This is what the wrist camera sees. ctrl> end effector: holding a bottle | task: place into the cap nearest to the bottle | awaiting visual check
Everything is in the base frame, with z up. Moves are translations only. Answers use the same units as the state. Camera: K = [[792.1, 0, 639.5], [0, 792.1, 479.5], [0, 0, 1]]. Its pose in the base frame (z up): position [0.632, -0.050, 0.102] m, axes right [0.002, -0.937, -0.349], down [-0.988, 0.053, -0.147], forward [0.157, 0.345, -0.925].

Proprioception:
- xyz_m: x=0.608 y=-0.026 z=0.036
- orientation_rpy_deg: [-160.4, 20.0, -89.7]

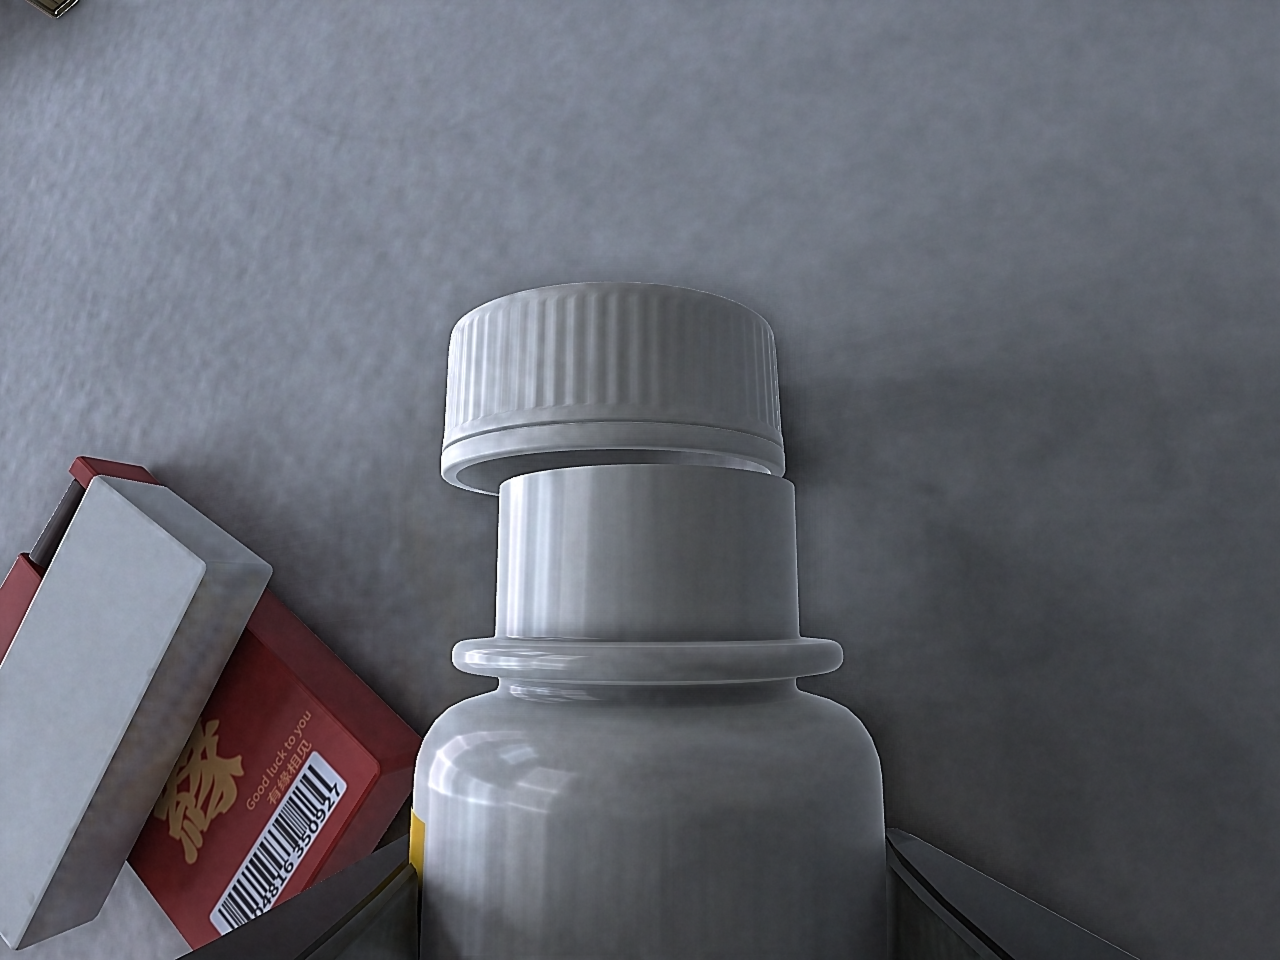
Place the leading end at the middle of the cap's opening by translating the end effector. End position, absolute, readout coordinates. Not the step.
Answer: x=0.610 y=-0.020 z=0.029
